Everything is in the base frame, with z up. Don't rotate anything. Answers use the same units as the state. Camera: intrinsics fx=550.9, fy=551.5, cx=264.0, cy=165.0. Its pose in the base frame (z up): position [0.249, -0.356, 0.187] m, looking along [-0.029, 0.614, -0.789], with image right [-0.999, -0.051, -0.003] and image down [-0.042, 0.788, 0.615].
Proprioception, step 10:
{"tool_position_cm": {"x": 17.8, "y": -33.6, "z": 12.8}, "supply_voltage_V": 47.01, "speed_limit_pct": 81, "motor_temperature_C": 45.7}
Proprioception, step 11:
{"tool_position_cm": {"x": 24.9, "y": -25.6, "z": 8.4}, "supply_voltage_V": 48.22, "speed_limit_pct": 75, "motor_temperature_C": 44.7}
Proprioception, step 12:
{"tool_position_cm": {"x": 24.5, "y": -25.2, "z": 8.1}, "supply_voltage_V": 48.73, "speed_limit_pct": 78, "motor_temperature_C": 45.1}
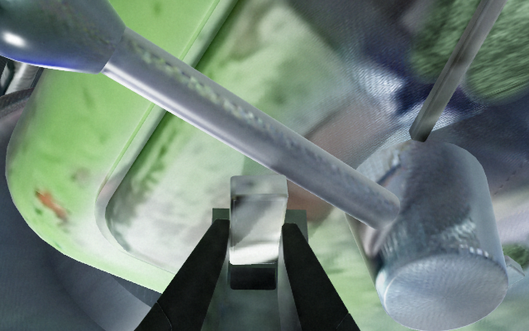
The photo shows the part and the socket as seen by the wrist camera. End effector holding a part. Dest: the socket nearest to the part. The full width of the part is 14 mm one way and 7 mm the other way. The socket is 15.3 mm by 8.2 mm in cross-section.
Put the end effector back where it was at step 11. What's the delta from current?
{"x": 0.4, "y": -0.4, "z": 0.3}
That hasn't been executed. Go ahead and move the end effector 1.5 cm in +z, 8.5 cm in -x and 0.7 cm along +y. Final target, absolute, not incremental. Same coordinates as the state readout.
{"x": 16.0, "y": -24.5, "z": 9.6}
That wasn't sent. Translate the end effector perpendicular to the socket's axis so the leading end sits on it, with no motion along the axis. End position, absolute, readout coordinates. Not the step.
{"x": 24.4, "y": -25.3, "z": 7.5}
